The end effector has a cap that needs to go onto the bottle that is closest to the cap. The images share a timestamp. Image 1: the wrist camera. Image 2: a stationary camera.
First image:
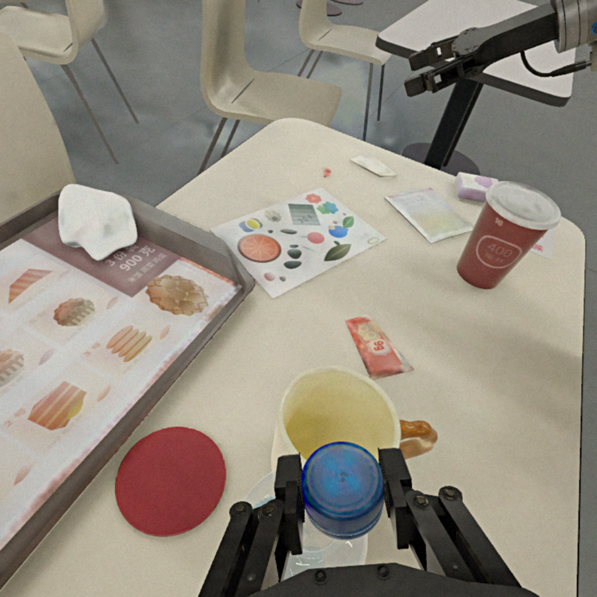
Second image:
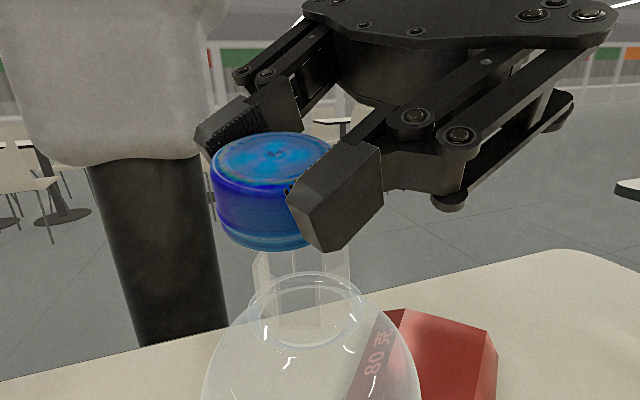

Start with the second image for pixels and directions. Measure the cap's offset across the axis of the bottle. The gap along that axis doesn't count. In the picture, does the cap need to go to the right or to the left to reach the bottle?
It needs to go to the right.

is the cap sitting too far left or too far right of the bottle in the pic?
too far left

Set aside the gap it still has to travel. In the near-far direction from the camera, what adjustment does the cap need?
Move it nearer the camera.

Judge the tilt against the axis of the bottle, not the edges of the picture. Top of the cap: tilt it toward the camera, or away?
Away
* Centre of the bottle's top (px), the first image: x=318, y=505
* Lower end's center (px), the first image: x=343, y=498
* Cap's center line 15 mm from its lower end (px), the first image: x=341, y=478
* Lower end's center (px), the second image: x=280, y=211
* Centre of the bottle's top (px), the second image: x=302, y=254
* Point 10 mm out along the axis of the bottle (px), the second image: x=299, y=219
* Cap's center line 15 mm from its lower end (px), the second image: x=275, y=162
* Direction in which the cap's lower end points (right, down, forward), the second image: [0.00, 0.81, 0.58]
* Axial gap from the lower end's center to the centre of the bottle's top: 10.3 mm
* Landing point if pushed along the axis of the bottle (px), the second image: x=283, y=245
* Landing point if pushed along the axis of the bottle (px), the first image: x=337, y=506
